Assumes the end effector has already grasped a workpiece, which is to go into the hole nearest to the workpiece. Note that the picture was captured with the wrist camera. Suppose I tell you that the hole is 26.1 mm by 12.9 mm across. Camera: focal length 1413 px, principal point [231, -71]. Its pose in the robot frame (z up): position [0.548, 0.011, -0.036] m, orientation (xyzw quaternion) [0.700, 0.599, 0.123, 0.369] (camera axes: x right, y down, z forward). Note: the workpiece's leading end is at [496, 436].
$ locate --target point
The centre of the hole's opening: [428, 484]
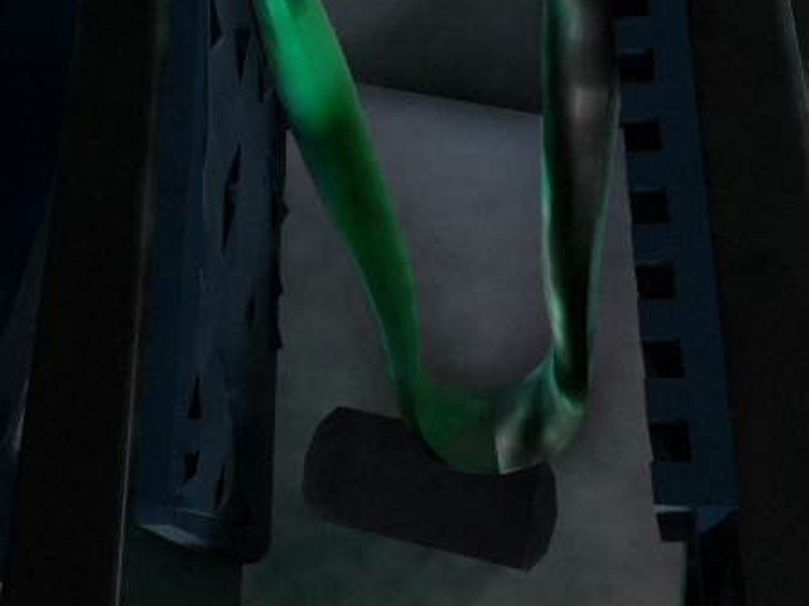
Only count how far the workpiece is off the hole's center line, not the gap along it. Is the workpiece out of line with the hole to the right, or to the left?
right
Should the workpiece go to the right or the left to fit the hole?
It should go to the left.
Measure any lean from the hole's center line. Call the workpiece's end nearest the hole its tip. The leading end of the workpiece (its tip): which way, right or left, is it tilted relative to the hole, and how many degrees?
Right, 8°
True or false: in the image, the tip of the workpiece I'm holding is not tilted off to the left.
True
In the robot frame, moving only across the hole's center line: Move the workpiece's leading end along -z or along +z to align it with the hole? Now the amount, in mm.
+z, 5.9 mm
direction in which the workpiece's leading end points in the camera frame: [0.19, 0.72, 0.67]
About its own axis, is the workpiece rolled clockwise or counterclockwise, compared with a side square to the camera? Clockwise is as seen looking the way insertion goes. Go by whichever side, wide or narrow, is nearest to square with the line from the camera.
counterclockwise
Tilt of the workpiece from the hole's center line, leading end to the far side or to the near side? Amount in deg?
far side, 2 degrees
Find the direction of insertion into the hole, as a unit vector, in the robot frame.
[0.98, -0.21, 0.00]
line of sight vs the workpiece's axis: 27 degrees
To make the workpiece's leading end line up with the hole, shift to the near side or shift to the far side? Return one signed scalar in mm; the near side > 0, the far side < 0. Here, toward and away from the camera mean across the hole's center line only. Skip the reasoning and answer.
+5.6
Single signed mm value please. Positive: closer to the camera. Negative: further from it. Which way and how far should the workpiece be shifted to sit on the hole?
5.6
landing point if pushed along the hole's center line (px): [495, 445]
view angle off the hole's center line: 26 degrees
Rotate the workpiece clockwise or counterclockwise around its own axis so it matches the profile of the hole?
clockwise
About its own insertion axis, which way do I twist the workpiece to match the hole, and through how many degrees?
Clockwise, through 17 degrees.
